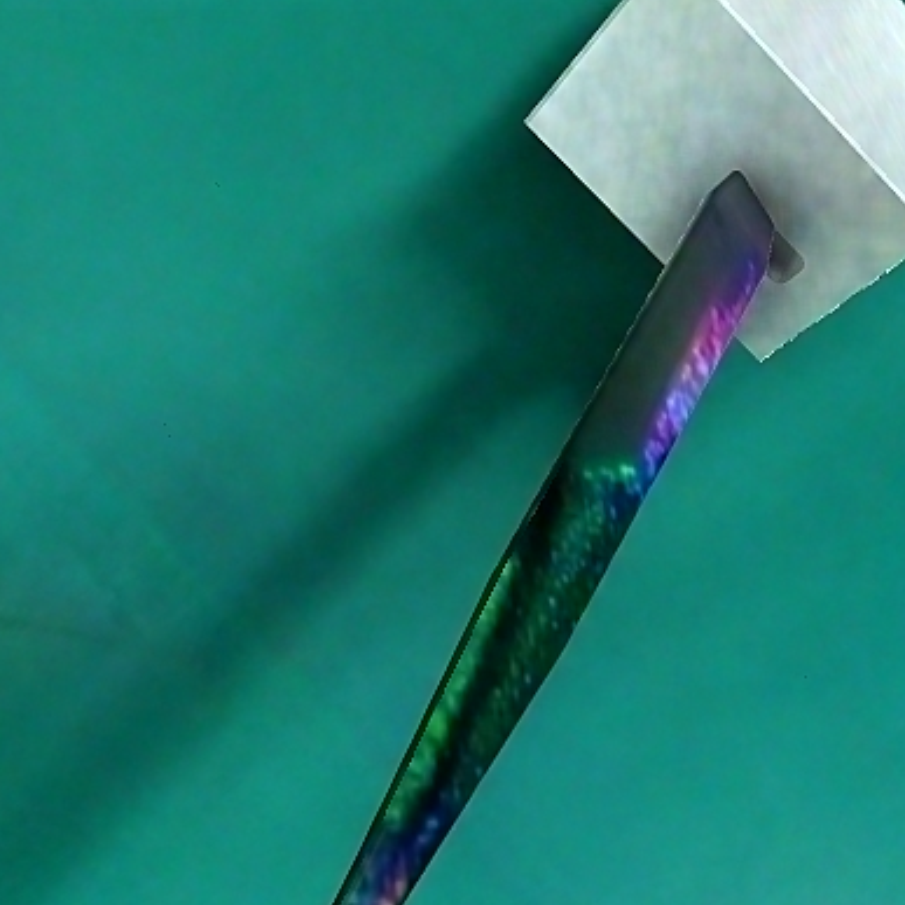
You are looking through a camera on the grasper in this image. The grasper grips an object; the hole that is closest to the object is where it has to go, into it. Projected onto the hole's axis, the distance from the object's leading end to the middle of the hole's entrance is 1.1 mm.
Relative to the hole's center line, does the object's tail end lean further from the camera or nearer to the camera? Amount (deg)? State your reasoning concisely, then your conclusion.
If it were straight, the object would be seen about 25° from end-on
It's seen about 28° from end-on
Its tail end leans 28 - 25 = 3° further from the camera, so its leading end points nearer to the camera
So: 3° further

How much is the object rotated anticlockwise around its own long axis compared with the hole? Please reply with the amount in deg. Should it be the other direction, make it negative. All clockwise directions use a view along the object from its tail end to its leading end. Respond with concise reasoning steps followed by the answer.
Across its leading end, its midline runs from (731, 169) to (772, 235)
Matched to the hole, that would run from (724, 174) to (779, 230)
So it's rolled about 11° clockwise
So: -11

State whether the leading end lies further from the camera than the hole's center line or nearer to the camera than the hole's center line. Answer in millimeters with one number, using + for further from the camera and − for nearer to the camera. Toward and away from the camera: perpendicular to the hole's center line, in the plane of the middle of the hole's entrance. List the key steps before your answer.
Leading end at (752, 203), hole at (756, 237)
Gap along the axis ≈ 1.1 mm
Pushed straight in, it lands at (754, 199)
Its miss has a component of 35.8 px nearer to the camera
Scale that way ≈ 8.24 px/mm
Offset = 35.8 / 8.24 = 4.3 mm
So: -4.3

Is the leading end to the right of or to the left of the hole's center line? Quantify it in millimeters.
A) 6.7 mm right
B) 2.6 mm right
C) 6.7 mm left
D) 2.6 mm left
D

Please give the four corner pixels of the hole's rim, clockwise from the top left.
(703, 209), (732, 183), (809, 264), (779, 288)

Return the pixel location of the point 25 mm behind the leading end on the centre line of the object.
(693, 309)

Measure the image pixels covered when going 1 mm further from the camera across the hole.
8.0

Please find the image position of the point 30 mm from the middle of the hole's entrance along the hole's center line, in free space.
(696, 354)

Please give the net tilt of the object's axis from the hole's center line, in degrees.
4
